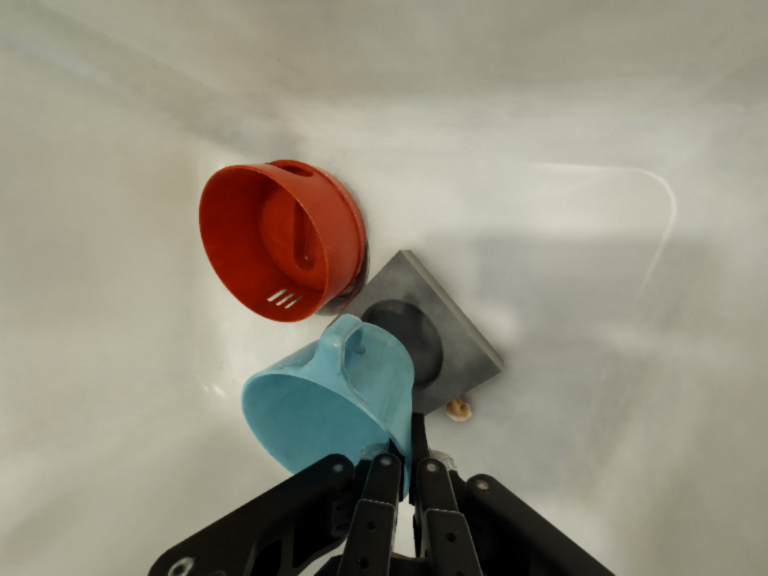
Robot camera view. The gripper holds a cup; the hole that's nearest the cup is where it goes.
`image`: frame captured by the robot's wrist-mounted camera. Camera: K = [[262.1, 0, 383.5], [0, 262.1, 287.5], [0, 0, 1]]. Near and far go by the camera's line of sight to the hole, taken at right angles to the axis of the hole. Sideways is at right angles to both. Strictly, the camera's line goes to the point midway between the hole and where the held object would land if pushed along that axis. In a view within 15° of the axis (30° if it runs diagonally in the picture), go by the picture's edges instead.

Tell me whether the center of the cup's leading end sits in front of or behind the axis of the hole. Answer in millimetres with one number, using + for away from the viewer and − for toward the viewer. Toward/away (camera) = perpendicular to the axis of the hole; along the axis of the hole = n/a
11.6

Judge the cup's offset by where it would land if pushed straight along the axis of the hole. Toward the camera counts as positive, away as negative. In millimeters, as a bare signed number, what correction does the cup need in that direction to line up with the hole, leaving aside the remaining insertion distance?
11.6

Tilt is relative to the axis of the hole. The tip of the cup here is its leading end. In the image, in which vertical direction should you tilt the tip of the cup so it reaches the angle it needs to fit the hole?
Down

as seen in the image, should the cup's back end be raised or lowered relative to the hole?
it should be raised.
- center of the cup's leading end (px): (368, 359)
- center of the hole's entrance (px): (395, 347)
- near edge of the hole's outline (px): (432, 321)
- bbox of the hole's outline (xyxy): [356, 299, 442, 393]
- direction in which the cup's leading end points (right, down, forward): [0.35, -0.44, 0.83]
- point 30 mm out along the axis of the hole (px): (374, 361)
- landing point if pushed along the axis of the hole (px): (382, 350)
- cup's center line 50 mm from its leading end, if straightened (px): (319, 393)
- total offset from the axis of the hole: 12.1 mm
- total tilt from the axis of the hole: 20 degrees
